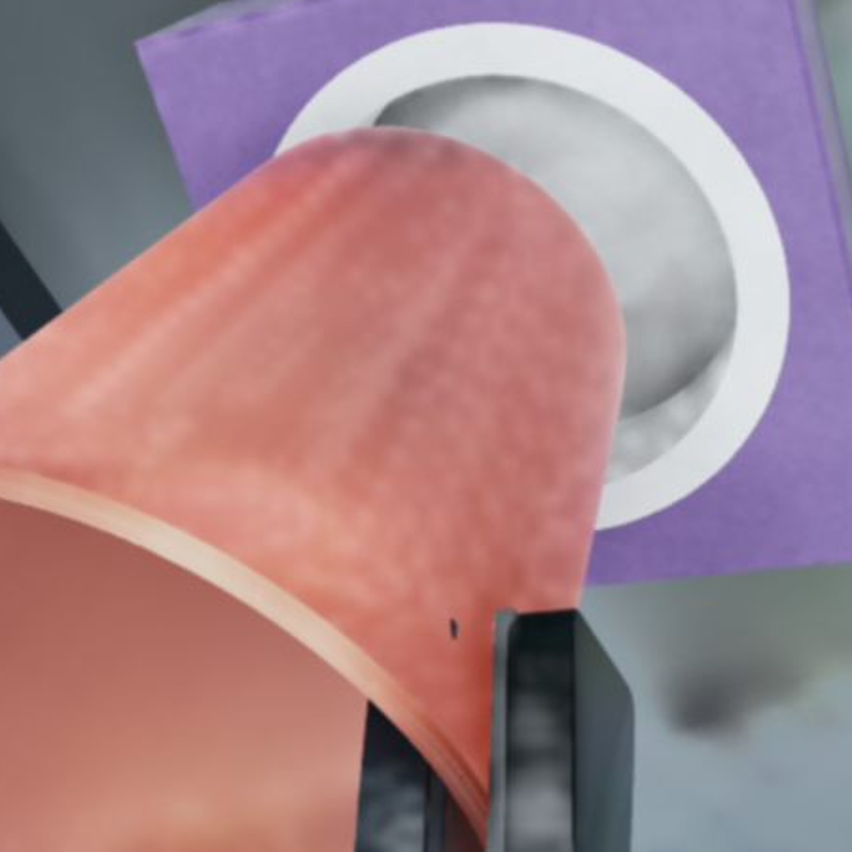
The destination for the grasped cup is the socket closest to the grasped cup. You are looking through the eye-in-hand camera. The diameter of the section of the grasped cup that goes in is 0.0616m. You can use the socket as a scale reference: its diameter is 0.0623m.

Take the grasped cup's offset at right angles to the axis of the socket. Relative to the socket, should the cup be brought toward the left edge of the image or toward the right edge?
It should be brought toward the right edge.
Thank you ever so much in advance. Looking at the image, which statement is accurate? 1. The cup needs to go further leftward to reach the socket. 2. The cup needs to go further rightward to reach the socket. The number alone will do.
2
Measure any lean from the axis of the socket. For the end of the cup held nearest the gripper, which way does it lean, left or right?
left
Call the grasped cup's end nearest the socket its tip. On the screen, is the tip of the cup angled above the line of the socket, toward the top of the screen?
Yes
